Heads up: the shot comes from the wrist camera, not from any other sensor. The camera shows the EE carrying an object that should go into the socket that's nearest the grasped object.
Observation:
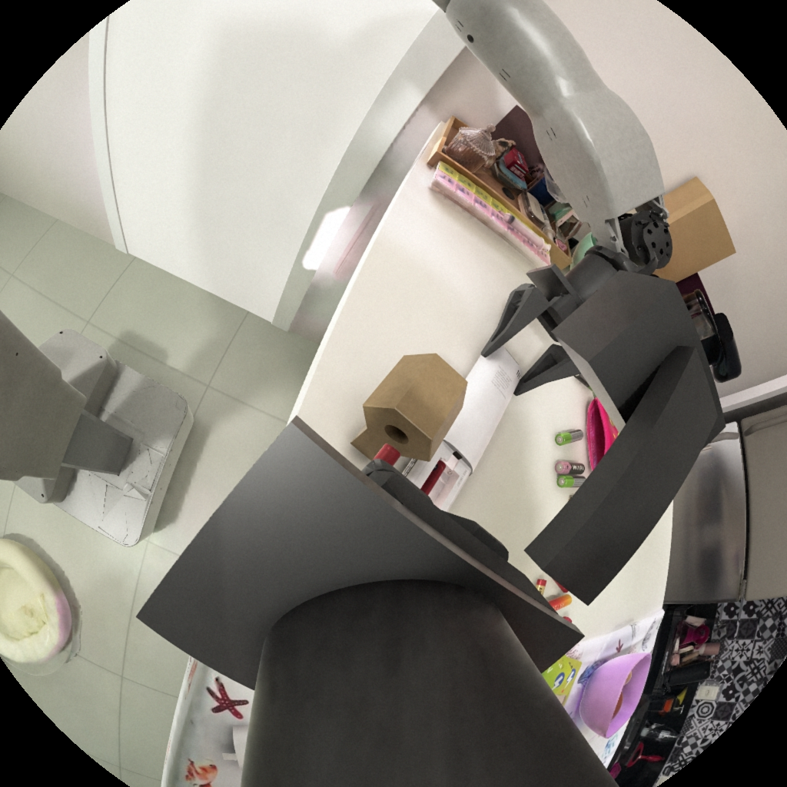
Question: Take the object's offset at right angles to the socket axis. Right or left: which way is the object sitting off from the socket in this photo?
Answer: right
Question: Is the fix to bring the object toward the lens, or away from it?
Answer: Away from the lens, 6 mm.
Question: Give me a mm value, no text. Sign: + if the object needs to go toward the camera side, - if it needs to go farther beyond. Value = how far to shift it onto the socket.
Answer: -6
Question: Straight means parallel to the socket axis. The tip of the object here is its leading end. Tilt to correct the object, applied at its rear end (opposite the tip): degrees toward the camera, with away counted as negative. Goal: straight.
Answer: 13°
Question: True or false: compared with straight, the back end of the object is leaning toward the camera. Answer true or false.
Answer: false
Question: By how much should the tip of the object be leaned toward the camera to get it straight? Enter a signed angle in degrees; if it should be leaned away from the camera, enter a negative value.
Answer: -13°
